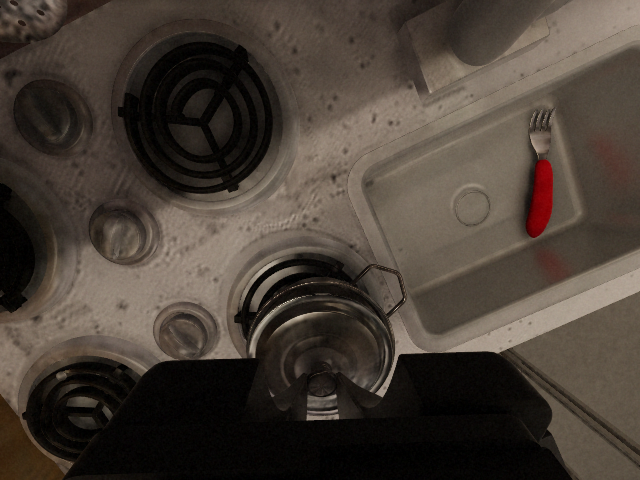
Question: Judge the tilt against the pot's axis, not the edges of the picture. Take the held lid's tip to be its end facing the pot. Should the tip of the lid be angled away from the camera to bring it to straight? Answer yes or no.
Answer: yes
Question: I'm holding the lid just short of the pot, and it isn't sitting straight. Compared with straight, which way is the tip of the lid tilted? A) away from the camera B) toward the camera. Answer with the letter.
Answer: B
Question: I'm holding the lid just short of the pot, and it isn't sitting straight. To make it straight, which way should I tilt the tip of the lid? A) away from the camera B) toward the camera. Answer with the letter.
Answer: A
